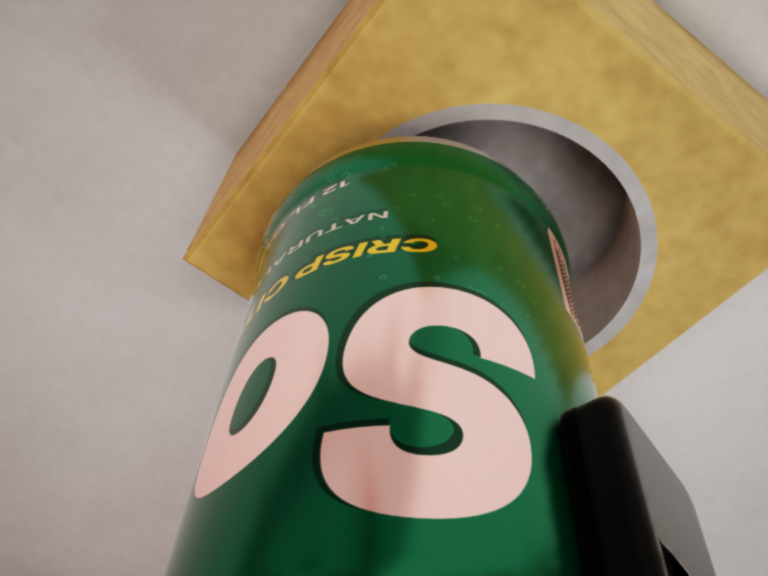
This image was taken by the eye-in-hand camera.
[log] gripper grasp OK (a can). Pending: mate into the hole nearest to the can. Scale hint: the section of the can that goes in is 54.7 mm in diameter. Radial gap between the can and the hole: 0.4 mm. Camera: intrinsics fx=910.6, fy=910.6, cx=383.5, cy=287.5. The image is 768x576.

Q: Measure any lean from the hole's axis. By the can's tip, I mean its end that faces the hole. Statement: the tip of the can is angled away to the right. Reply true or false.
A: false
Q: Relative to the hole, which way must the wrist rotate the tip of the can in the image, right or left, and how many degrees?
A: Right, 4 degrees
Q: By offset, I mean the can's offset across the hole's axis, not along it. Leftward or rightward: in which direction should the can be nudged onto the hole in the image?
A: Rightward
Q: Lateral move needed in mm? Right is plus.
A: 13.4 mm
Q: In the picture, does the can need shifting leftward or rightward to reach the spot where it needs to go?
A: It needs shifting rightward.
